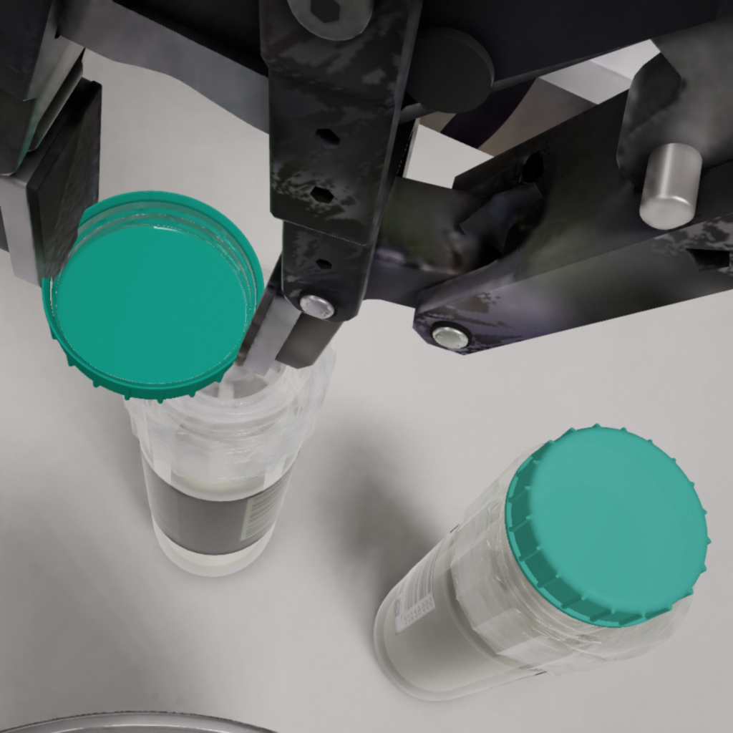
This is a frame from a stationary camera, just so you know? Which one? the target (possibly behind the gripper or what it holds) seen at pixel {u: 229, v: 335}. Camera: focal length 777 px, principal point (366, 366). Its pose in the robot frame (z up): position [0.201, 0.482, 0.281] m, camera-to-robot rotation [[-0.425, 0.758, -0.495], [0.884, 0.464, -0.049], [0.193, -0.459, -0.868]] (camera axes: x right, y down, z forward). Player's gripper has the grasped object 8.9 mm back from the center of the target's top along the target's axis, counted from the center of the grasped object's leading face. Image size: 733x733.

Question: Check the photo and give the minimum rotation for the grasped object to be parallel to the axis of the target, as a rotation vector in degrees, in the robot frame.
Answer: [10, -4, 0]
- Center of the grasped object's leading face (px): (154, 310)
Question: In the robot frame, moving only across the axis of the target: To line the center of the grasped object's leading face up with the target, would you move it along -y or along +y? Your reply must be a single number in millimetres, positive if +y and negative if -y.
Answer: +13.3
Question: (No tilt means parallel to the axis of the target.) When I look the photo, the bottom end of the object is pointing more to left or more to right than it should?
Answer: left
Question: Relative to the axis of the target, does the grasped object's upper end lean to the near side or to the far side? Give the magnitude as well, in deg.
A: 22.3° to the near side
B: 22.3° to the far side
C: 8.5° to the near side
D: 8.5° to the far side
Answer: C
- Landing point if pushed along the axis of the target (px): (156, 332)
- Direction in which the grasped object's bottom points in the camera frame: [-0.31, 0.32, 0.90]
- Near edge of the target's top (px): (231, 417)
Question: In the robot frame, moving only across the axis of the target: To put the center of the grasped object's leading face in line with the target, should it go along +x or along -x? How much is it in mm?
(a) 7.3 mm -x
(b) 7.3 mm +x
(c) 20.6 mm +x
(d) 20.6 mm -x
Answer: a
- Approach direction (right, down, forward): [-0.19, 0.46, 0.87]
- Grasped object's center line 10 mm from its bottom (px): (157, 289)
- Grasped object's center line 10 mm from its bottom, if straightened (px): (151, 282)
